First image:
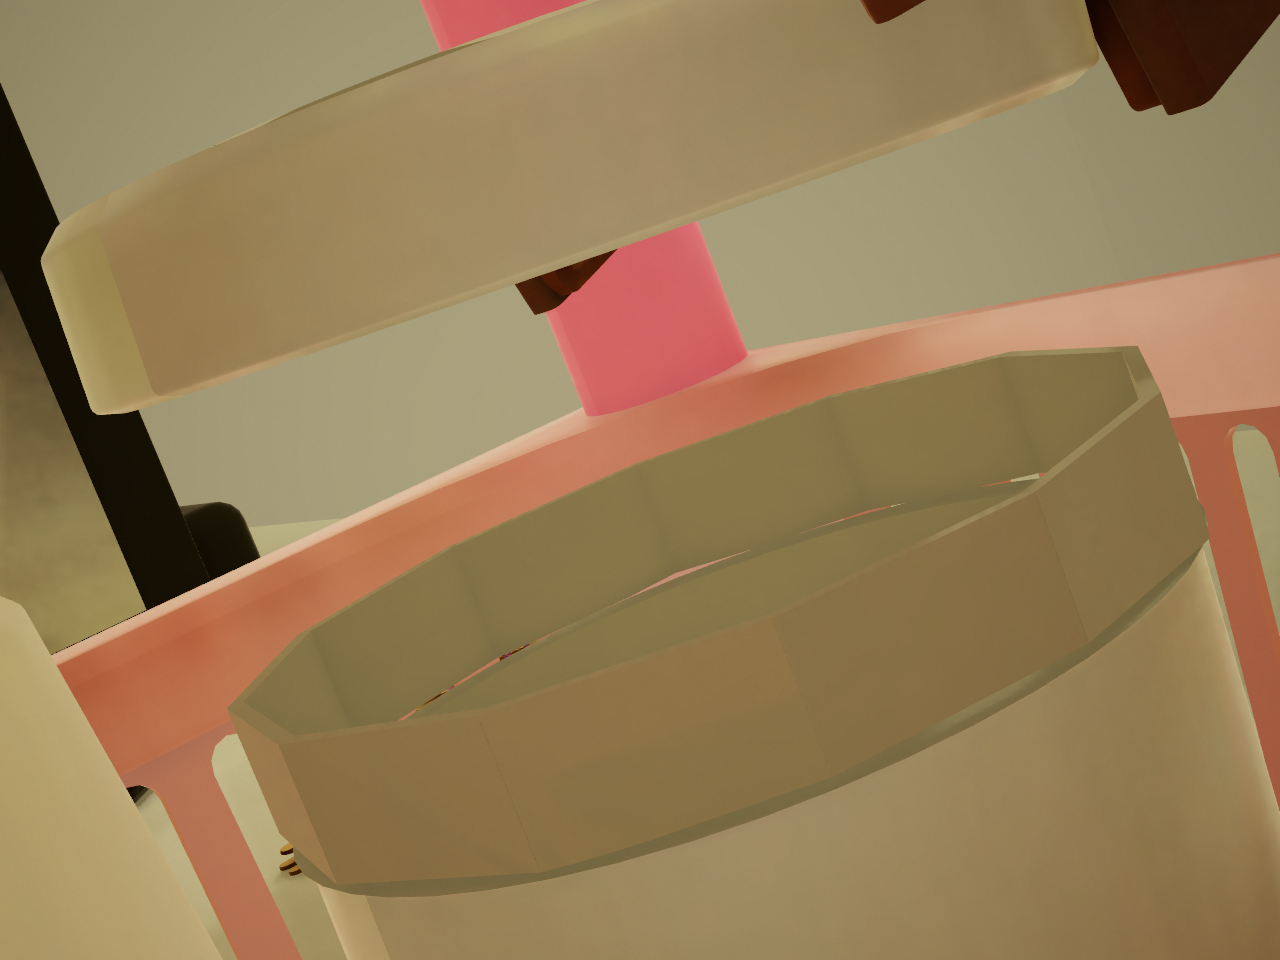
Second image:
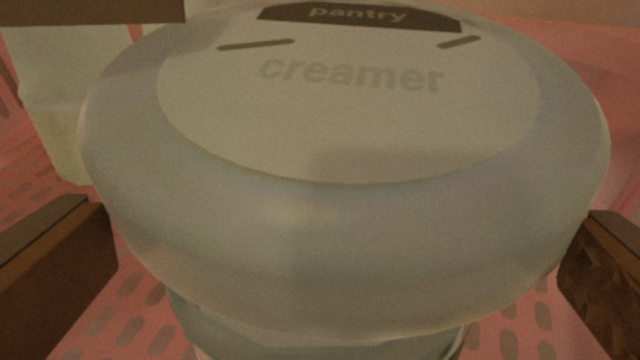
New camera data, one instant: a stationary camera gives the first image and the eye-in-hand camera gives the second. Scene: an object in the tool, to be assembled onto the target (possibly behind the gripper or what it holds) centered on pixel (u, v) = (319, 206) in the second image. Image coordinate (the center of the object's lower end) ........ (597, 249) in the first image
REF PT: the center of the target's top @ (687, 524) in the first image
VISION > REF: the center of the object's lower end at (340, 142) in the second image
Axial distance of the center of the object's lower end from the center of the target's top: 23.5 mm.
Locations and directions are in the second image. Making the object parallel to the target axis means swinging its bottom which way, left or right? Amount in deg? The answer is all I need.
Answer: Right, 1°

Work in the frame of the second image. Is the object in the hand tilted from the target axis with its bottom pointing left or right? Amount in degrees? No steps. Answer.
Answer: Left, 1°

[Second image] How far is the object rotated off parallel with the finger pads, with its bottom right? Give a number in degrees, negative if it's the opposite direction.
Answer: 0

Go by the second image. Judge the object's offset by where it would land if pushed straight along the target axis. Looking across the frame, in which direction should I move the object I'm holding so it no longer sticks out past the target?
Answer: To the left.

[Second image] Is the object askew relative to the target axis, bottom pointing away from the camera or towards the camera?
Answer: Away

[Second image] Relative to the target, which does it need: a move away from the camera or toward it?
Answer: away
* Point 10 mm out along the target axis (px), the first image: (645, 413)
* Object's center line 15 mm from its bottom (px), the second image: (342, 76)
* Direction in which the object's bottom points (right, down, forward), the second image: [0.00, 0.75, 0.66]
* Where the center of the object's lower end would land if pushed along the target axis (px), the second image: (338, 225)
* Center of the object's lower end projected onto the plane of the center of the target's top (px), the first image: (694, 503)

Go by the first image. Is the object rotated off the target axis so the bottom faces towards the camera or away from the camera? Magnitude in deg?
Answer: Towards, 3°

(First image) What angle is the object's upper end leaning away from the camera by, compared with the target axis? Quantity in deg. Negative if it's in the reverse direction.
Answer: +3
